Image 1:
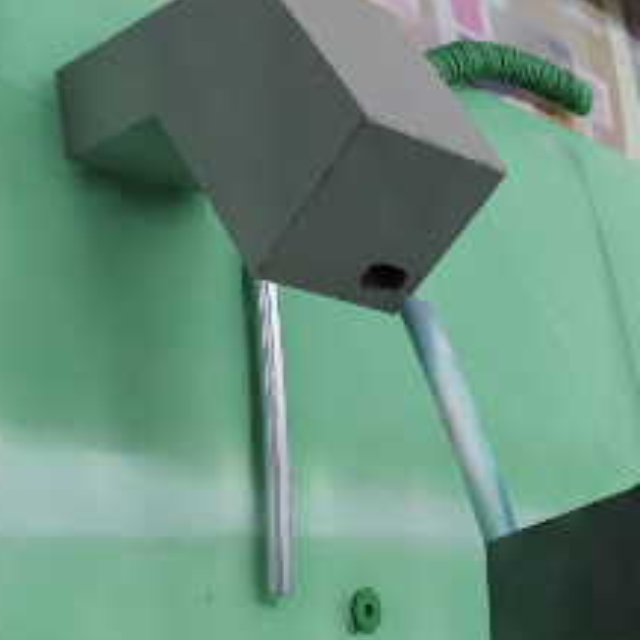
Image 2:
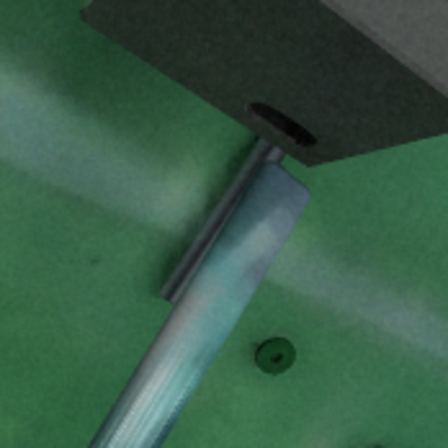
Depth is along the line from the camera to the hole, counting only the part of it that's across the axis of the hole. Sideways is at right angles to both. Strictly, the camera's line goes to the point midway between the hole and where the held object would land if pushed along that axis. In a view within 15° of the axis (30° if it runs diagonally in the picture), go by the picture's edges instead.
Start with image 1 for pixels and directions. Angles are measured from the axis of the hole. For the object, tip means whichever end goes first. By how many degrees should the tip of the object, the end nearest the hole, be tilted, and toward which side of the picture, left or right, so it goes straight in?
6.5° to the left

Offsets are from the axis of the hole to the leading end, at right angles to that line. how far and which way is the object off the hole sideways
2.8 mm right
